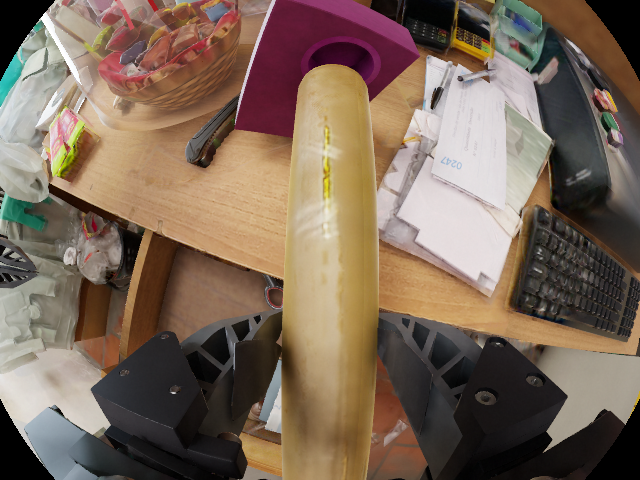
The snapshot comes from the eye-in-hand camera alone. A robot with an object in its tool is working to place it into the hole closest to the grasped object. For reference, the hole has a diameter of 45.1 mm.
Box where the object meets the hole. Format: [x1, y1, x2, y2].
[120, 40, 510, 430]
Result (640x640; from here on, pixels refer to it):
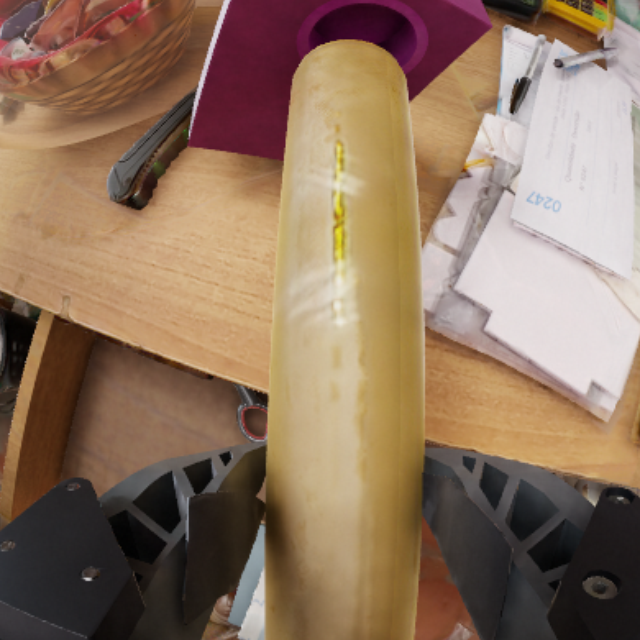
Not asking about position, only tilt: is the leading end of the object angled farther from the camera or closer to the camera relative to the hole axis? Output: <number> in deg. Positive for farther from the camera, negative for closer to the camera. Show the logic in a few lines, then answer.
If it were straight, the object would be seen about 46° from end-on
It's seen about 43° from end-on
Its rear end leans 46 - 43 = 3° closer to the camera, so its leading end points farther from the camera
Answer: 3
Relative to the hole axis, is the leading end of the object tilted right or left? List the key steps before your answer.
Leading end at (349, 79)
50 mm back along its center line: (349, 184)
If it were straight, that would be at (357, 187)
The difference has a component of 7.7 px left
At about 3.08 px/mm, that's 7.7 / 3.08 = 2.5 mm
Its rear end leans asin(2.5 / 50) = 3° that way, so its leading end points right
Answer: Right
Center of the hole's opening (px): (362, 44)
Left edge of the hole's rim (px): (308, 49)
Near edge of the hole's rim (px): (359, 3)
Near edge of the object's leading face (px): (344, 39)
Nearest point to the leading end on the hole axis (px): (367, 79)
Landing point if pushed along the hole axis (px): (346, 44)
